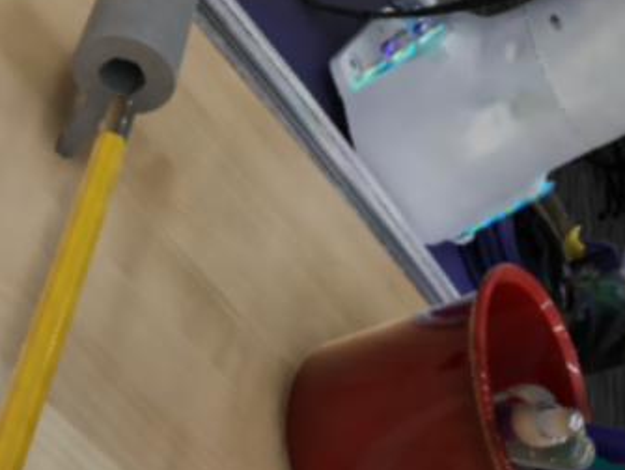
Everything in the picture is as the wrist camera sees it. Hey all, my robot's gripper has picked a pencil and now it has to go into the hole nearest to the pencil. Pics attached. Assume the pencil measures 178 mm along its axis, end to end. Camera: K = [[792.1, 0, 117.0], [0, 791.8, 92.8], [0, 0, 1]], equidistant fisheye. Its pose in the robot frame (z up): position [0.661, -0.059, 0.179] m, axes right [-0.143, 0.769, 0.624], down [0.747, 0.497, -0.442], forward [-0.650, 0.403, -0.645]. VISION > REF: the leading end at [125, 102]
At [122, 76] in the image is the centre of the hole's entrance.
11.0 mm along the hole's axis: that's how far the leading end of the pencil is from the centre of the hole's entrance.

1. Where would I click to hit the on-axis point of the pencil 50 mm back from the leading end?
[73, 255]
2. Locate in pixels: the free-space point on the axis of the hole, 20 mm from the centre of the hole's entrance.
[105, 129]
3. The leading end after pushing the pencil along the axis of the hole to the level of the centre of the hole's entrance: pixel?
[134, 74]
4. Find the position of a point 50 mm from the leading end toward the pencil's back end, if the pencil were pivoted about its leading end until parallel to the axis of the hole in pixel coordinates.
[75, 258]
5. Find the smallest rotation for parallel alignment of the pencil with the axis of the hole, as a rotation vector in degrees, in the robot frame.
[0, 1, 1]
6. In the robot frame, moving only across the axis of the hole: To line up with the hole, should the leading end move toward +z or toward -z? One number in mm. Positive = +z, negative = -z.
-3.3
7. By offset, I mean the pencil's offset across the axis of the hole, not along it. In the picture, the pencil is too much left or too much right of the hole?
Too much right
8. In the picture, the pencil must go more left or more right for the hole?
More left
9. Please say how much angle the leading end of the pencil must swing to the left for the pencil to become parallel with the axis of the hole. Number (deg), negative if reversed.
1
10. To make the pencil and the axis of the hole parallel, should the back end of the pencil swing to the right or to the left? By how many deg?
Right, 1°
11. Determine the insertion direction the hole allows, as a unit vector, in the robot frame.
[-0.99, 0.11, 0.00]
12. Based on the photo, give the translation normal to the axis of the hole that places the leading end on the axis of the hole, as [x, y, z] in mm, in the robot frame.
[-0.2, -1.4, -3.3]
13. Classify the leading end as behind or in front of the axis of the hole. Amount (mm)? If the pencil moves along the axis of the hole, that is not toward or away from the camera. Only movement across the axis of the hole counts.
In front, 2.3 mm
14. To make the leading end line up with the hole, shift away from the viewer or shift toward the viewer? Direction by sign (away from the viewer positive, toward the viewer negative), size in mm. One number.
2.3
